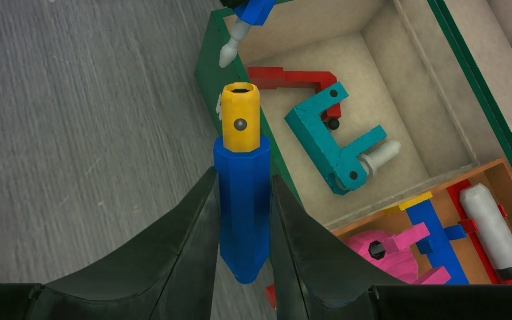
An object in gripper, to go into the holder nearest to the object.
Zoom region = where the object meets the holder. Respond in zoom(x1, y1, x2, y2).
zoom(140, 0, 280, 140)
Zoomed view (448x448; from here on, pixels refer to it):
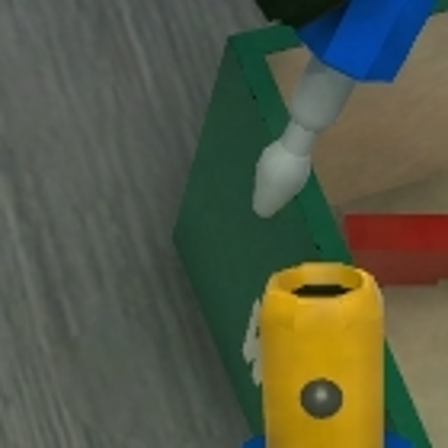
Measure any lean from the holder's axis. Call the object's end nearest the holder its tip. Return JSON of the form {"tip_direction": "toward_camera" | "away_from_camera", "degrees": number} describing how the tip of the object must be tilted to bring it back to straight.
{"tip_direction": "toward_camera", "degrees": 14}
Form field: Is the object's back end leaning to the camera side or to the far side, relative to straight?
The back end leans 14° to the camera side.
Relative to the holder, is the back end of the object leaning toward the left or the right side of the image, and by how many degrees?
Toward the right side, 28 degrees
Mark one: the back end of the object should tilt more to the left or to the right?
left
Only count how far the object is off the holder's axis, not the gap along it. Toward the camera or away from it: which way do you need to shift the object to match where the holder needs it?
Toward
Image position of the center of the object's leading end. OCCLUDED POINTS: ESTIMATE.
(260, 213)
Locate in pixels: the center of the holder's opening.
(321, 282)
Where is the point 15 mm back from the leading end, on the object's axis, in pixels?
(333, 71)
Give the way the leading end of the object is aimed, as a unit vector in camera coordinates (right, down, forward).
[-0.45, 0.67, 0.59]
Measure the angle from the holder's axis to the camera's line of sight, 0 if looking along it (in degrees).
70
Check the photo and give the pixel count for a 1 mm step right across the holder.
11.2
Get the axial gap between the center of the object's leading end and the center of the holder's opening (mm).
5.4
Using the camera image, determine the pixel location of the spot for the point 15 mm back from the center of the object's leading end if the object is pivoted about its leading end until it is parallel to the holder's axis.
(248, 41)
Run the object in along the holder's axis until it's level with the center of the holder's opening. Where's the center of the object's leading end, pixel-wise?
(264, 270)
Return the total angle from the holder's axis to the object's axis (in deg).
31
